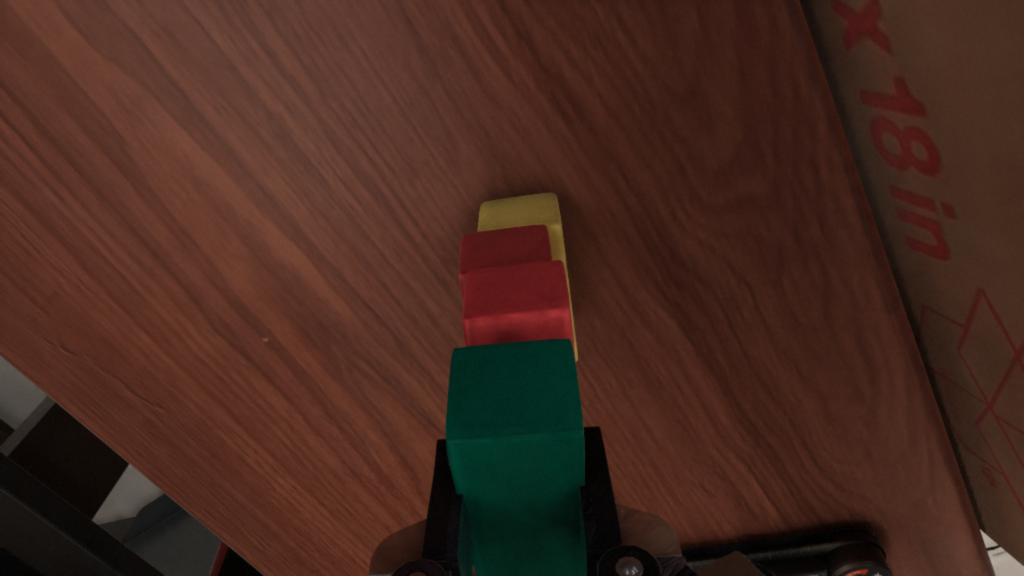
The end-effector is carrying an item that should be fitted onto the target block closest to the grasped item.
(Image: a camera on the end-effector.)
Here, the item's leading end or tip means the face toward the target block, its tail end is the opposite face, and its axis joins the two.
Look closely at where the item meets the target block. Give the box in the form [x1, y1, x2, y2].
[320, 160, 710, 550]
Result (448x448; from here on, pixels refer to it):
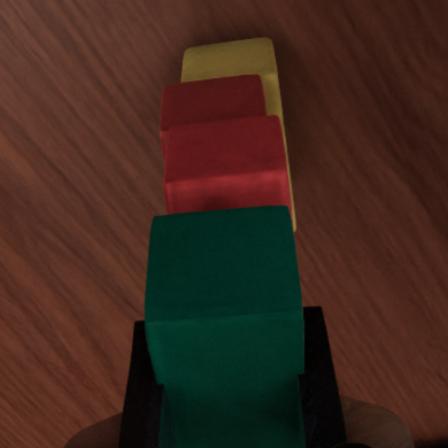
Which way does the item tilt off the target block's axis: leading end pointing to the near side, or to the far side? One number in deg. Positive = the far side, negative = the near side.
-8
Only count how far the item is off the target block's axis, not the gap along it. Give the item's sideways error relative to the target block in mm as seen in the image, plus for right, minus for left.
-1.8 mm
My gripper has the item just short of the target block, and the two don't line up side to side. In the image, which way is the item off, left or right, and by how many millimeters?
Left, 1.8 mm
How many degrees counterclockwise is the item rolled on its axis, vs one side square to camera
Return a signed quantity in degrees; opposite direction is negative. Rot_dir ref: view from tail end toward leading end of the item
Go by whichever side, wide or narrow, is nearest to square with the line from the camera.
3
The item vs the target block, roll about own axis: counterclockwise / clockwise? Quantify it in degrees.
1 degree clockwise
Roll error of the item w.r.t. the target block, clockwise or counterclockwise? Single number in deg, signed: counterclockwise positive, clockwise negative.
-1
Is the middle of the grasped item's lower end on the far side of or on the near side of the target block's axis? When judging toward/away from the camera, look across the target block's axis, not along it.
near side
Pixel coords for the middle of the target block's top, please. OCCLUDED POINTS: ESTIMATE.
x=237, y=280
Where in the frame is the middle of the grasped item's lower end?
x=230, y=302
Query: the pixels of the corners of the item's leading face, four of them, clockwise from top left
x=150, y=213, x=289, y=202, x=295, y=374, x=183, y=383
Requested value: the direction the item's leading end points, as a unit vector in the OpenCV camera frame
[-0.03, -0.62, 0.79]
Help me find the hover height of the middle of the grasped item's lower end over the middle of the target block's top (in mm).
10.2
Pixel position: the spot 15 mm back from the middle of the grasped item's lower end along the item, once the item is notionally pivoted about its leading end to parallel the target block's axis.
x=232, y=349
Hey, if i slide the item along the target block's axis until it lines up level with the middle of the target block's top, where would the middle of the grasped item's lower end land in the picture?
x=230, y=274
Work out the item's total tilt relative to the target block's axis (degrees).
8
